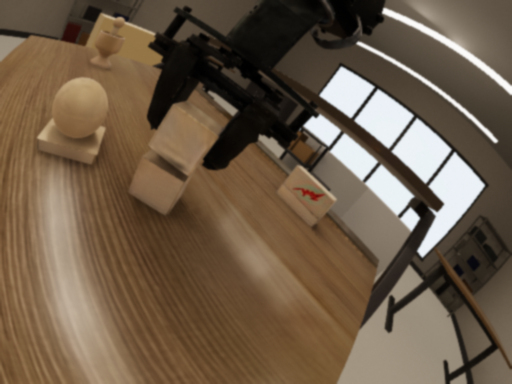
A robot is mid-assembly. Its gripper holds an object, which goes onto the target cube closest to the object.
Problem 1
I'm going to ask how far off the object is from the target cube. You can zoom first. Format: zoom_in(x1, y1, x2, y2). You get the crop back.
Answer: zoom_in(100, 90, 220, 210)
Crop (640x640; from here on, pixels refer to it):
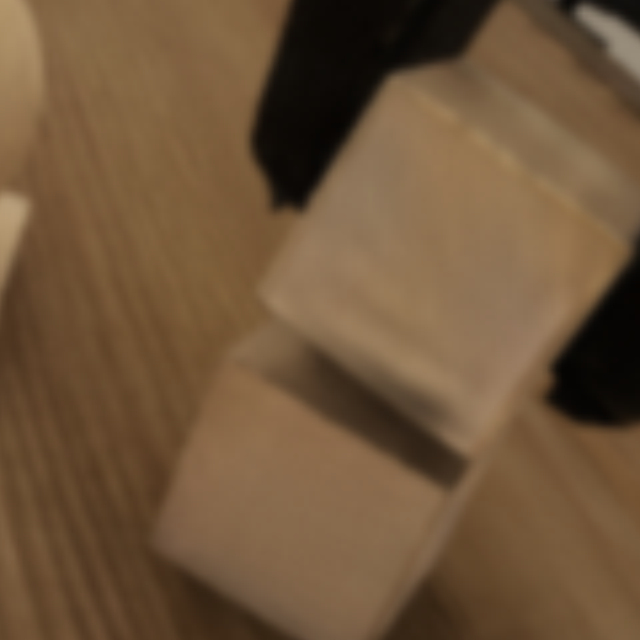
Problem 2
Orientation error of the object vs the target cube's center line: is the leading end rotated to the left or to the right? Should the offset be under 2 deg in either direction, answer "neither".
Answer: Left
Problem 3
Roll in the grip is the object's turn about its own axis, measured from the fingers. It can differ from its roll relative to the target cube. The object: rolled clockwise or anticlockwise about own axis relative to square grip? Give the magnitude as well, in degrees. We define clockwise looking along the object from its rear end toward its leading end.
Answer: 2 deg clockwise
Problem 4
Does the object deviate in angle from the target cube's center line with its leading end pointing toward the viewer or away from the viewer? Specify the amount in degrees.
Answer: 3 deg toward
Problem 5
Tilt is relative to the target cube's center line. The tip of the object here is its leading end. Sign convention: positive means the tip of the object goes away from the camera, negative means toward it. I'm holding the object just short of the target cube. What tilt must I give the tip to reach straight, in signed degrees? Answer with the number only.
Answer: 3
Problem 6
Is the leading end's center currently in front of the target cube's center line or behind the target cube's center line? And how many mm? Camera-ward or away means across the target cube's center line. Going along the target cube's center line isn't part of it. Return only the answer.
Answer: 0.5 mm in front
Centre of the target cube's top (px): [383, 376]
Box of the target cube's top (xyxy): [221, 280, 524, 494]
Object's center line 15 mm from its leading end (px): [470, 238]
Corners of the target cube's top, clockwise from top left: [221, 351], [328, 280], [524, 399], [452, 494]
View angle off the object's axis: 67 deg
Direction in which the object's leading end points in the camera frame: [-0.63, 0.71, 0.31]
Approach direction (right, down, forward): [-0.55, 0.73, 0.40]
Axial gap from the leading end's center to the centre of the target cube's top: 5.4 mm
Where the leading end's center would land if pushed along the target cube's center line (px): [383, 378]
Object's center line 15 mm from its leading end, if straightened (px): [457, 233]
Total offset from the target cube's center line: 0.5 mm
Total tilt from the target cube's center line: 7 deg
